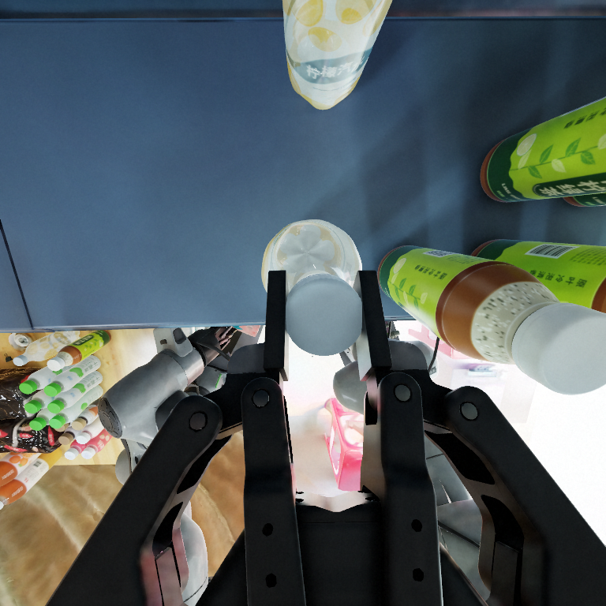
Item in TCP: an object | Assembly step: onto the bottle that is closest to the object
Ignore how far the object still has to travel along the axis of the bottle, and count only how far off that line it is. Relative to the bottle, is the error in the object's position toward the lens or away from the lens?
Away from the lens
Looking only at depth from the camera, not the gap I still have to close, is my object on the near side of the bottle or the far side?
It's on the far side.
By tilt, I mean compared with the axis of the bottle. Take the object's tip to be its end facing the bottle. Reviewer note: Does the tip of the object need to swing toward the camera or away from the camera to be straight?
The tip needs to swing 5° toward the camera.
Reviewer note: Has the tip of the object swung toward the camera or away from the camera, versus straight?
The tip has swung 5° away from the camera.
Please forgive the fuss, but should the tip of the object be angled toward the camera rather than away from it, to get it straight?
Yes
